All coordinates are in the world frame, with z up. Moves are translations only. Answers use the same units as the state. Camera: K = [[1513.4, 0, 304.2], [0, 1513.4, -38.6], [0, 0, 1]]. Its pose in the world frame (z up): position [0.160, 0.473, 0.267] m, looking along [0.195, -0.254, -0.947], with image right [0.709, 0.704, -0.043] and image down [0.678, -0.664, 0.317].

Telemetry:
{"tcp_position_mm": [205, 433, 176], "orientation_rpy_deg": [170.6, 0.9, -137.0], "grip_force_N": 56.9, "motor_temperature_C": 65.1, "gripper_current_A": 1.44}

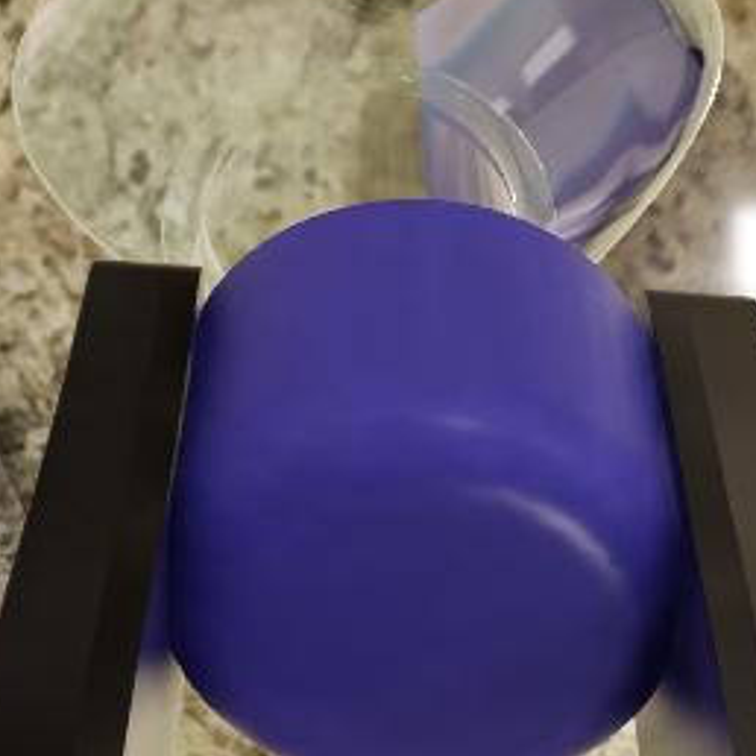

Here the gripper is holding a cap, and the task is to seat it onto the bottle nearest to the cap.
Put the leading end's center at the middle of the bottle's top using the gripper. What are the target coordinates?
[203, 430, 169]

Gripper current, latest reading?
1.44 A
